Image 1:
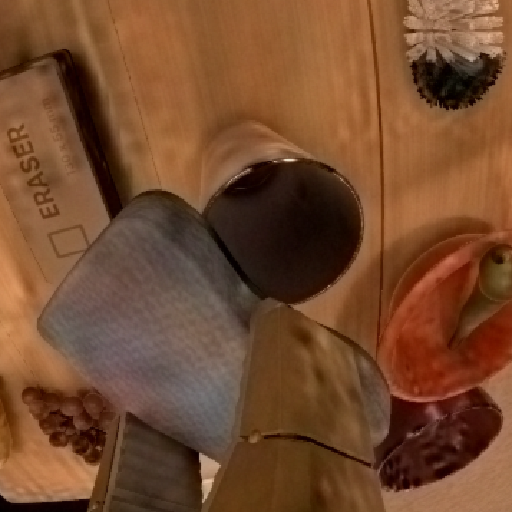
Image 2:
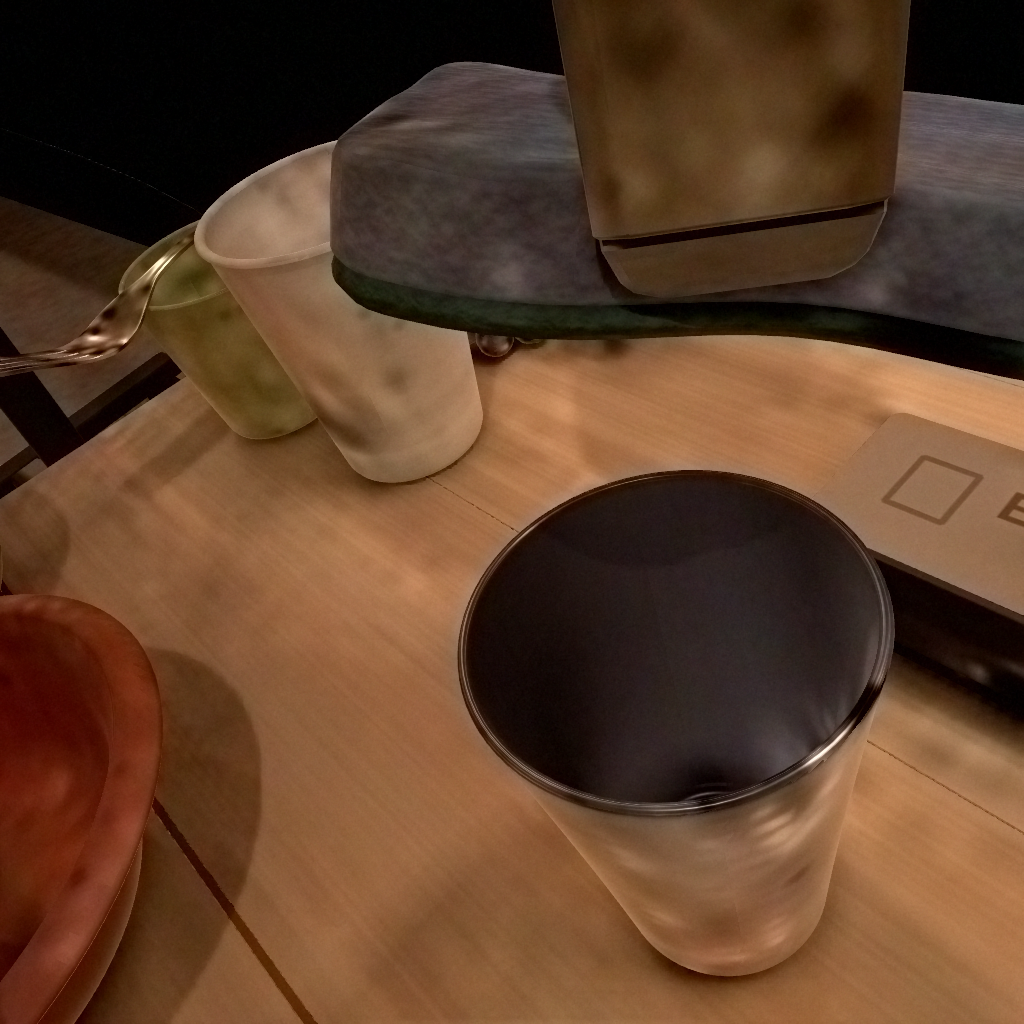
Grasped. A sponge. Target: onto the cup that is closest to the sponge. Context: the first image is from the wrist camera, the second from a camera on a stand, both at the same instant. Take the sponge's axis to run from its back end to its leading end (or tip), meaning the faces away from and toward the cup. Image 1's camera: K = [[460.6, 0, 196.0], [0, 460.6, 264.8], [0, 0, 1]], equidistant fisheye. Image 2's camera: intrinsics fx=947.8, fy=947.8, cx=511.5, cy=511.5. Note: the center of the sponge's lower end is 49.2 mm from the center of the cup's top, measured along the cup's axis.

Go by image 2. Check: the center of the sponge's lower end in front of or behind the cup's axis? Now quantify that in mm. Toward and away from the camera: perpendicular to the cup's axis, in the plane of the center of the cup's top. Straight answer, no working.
behind, 27.2 mm
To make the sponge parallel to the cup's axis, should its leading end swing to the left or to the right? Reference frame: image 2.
right
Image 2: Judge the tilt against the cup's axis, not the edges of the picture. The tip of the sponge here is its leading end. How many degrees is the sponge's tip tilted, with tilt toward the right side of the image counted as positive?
-16°
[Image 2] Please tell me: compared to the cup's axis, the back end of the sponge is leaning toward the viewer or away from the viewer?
away
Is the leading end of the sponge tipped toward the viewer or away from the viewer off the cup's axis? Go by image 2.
toward
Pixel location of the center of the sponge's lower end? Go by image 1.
(224, 348)
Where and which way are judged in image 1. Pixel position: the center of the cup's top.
(283, 241)
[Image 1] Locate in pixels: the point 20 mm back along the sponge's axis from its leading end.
(212, 391)
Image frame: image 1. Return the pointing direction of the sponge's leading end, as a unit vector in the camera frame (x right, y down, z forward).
[0.24, -0.53, 0.81]
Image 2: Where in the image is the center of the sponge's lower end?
(730, 263)
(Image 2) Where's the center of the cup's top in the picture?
(662, 614)
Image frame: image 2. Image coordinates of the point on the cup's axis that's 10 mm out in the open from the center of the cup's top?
(653, 576)
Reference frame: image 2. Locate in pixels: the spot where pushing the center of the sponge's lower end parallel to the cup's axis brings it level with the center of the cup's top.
(755, 489)
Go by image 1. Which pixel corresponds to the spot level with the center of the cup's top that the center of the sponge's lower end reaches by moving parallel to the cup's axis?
(209, 268)
